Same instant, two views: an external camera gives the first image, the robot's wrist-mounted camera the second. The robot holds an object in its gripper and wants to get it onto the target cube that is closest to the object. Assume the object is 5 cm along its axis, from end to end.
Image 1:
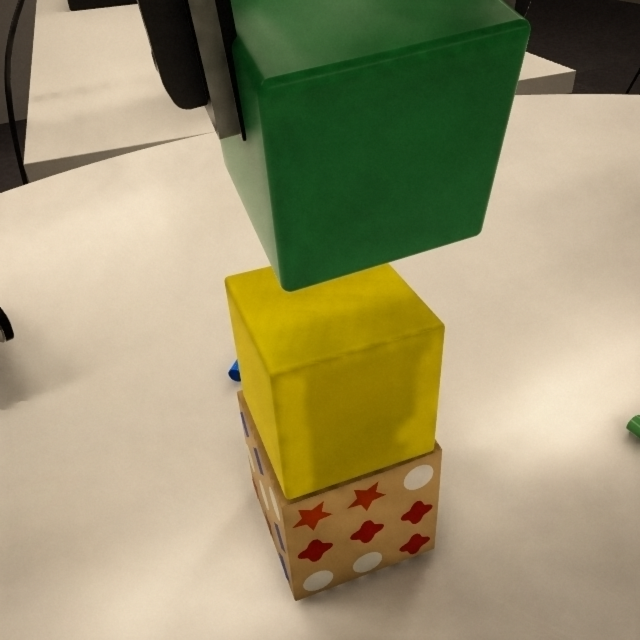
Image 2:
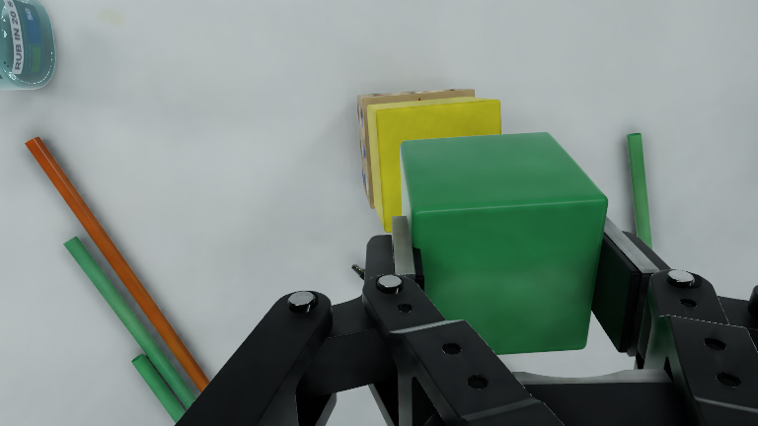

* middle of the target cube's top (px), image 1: (327, 298)
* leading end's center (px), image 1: (346, 199)
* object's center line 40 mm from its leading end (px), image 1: (347, 42)
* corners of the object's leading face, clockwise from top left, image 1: (224, 165), (394, 122), (483, 237), (284, 298)
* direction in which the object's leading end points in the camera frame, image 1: [0.03, 0.62, 0.79]
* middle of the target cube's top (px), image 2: (442, 167)
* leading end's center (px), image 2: (472, 201)
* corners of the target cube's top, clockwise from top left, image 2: (374, 109), (501, 98), (504, 222), (384, 234)
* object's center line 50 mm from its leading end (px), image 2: (506, 285)
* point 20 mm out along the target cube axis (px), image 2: (453, 175)
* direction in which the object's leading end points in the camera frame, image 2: [-0.03, -0.46, 0.89]
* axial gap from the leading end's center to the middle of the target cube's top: 33.2 mm
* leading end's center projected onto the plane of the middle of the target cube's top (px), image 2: (451, 184)
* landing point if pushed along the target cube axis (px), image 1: (348, 308)
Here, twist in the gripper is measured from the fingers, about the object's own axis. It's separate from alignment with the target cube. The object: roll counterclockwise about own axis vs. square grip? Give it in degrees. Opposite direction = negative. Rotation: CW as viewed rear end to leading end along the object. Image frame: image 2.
1.6
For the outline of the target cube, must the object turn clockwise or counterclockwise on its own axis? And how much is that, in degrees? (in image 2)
counterclockwise, 0.6°
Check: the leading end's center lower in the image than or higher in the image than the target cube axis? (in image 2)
lower
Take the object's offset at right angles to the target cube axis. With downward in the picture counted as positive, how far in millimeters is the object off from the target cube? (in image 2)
+7.0 mm
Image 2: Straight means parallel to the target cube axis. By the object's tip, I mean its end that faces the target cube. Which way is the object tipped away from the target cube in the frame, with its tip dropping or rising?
rising
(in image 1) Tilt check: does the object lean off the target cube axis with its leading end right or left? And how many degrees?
left, 1.1°
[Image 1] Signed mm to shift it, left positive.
6.0 mm
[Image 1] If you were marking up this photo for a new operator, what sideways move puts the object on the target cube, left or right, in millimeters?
Left, 6.0 mm
